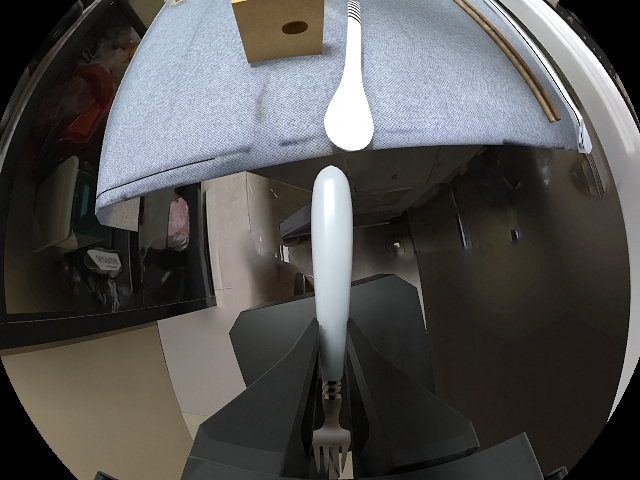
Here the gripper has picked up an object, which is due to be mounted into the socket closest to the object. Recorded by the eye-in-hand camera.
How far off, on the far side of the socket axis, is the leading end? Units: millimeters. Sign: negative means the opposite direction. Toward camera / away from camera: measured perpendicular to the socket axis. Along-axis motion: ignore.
6.1
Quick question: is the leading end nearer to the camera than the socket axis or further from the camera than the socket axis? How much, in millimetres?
6.1 mm further
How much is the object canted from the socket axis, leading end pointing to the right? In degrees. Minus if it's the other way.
7
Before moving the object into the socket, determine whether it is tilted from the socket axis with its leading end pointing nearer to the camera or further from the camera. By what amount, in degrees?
11° nearer
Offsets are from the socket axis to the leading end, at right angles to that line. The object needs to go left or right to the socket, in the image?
Left
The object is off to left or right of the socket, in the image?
Right
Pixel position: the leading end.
(331, 165)
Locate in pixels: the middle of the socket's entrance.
(294, 27)
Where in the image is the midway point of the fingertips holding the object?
(332, 327)
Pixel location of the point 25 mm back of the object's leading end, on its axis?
(332, 224)
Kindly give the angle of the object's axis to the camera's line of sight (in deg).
75
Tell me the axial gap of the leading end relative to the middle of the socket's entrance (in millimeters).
105.7
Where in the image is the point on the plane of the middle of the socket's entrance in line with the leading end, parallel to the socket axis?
(306, 33)
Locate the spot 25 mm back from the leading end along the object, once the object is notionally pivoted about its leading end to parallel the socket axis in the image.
(339, 222)
